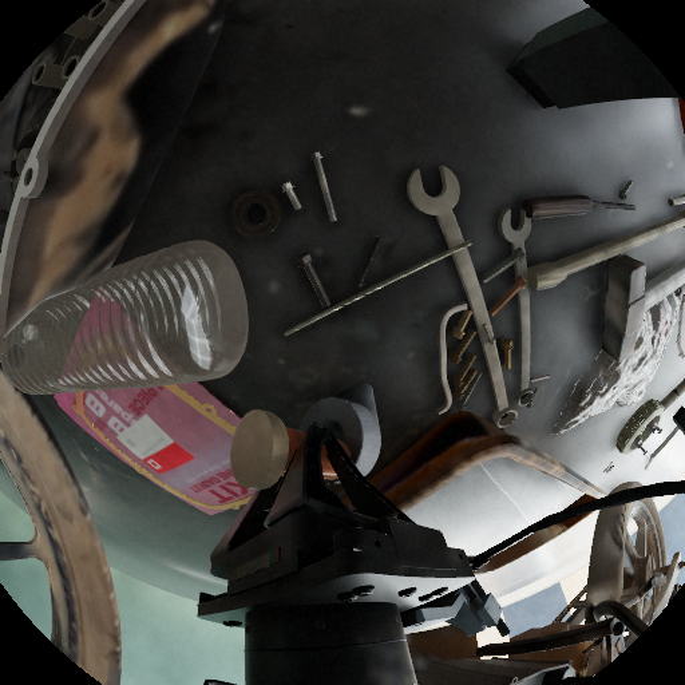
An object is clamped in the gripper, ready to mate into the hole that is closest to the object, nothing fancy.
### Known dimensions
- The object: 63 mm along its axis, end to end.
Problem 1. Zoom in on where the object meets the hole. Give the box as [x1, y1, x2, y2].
[210, 360, 400, 550]
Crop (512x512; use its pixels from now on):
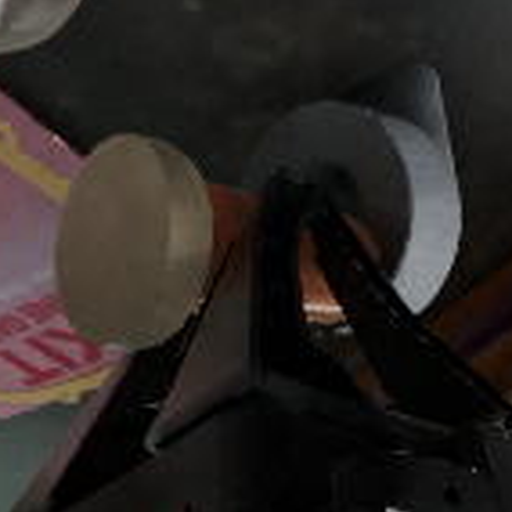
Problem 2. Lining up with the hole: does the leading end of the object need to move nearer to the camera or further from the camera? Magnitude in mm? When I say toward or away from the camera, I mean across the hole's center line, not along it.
further, 13 mm
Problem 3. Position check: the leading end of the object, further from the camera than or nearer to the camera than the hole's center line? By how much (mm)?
nearer, 13 mm
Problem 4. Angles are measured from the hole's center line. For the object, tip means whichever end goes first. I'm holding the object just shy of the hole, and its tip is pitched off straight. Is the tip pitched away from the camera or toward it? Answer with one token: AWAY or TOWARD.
TOWARD
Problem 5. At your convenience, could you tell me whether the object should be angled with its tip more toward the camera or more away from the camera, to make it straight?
Away
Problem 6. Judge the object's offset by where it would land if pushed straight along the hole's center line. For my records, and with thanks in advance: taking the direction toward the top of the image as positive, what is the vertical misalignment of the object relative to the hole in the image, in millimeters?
-12 mm
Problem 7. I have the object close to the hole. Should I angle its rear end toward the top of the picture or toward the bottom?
Bottom
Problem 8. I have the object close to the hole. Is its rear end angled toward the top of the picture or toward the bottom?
Top
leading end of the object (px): [338, 268]
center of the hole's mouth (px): [312, 214]
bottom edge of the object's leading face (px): [330, 321]
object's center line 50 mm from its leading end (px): [160, 239]
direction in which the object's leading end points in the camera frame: [0.65, 0.38, 0.66]
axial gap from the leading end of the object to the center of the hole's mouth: 4 mm
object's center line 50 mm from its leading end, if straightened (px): [164, 249]
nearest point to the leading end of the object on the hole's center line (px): [302, 213]
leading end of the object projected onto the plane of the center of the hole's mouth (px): [348, 269]
